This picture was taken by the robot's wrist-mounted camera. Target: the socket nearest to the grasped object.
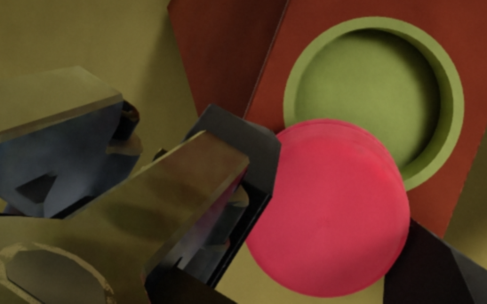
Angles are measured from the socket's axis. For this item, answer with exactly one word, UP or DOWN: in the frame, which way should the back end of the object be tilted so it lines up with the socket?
UP
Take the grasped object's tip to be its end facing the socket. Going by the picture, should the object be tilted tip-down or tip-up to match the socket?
tip-down
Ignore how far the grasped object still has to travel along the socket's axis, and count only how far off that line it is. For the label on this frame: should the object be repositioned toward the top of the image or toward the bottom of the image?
Top
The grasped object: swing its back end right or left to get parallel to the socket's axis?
Right
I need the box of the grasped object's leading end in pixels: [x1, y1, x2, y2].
[249, 118, 401, 262]
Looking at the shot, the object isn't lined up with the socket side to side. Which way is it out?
Left
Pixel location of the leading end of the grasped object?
[324, 191]
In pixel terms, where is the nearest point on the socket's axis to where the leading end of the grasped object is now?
[380, 110]
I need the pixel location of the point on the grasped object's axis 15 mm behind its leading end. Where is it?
[324, 217]
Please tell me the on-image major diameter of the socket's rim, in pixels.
161 px
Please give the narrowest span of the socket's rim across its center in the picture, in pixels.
158 px
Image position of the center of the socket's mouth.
[374, 107]
